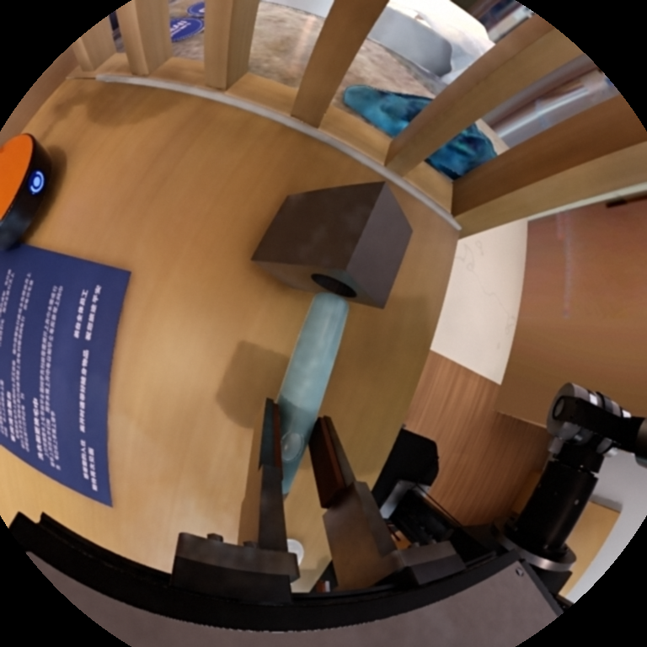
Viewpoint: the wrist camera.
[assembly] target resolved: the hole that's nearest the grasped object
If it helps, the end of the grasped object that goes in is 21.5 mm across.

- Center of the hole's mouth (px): (333, 286)
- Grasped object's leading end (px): (332, 298)
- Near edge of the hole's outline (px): (336, 279)
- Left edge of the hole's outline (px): (310, 275)
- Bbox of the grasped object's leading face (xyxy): [316, 290, 349, 305]
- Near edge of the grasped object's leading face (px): (335, 293)
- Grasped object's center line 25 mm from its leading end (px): (318, 342)
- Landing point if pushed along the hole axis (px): (336, 290)
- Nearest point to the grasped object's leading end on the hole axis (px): (329, 295)
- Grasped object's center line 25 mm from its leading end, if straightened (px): (313, 340)
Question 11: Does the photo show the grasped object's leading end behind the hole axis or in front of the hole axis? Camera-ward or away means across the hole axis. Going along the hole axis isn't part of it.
Behind
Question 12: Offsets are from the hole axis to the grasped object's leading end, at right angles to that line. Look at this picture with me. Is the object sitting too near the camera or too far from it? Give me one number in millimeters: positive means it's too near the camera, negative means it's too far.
-5 mm
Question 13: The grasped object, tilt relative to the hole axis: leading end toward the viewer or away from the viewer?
Away
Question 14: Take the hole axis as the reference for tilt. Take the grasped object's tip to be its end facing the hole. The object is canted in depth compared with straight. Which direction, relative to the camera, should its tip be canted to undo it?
Toward the camera
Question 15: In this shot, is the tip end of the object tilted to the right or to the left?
It's tilted to the left.
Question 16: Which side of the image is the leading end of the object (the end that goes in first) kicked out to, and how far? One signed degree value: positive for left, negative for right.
6°
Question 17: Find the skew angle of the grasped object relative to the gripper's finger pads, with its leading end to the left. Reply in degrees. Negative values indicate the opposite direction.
+1
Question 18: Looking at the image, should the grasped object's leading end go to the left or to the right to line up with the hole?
Left
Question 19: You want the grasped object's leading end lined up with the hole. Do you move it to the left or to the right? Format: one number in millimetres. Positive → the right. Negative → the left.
-2
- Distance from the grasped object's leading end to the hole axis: 5 mm
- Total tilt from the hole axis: 9°
